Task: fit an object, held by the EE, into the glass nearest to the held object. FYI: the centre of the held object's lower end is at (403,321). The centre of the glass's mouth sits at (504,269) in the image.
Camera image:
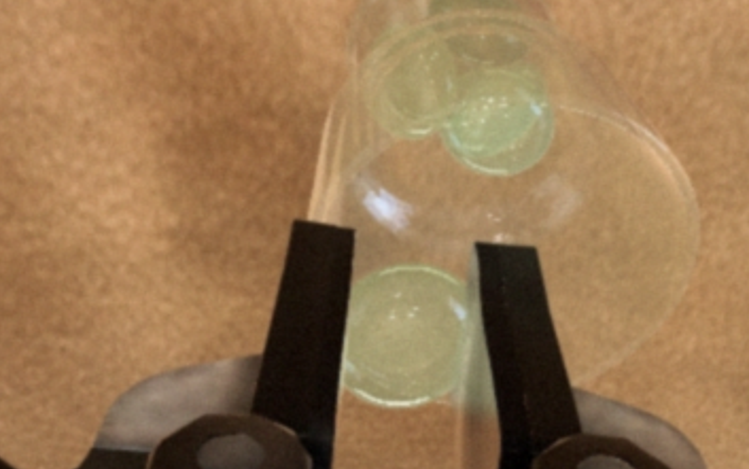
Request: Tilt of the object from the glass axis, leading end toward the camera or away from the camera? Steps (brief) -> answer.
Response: If it were straight, the object would be seen about 43° from end-on
It's seen about 32° from end-on
Its tail end leans 43 - 32 = 11° toward the camera, so its leading end points away from the camera
Answer: Away

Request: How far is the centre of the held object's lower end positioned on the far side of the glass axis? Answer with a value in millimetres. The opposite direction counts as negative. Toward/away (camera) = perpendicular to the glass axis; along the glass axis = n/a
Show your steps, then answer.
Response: Leading end at (403,321), glass at (504,269)
Gap along the axis ≈ 11.4 mm
Pushed straight in, it lands at (396,258)
Its miss has a component of 29.6 px toward the camera
Scale that way ≈ 6.01 px/mm
Offset = 29.6 / 6.01 = 4.9 mm
Answer: -4.9

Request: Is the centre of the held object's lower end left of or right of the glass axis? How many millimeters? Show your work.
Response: Leading end at (403,321), glass at (504,269)
Gap along the axis ≈ 11.4 mm
Pushed straight in, it lands at (396,258)
Its miss has a component of 105.0 px left
Scale that way ≈ 7.92 px/mm
Offset = 105.0 / 7.92 = 13.3 mm
Answer: 13.3 mm left
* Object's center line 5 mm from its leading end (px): (406,344)
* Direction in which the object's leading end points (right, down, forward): [-0.12, -0.50, 0.86]
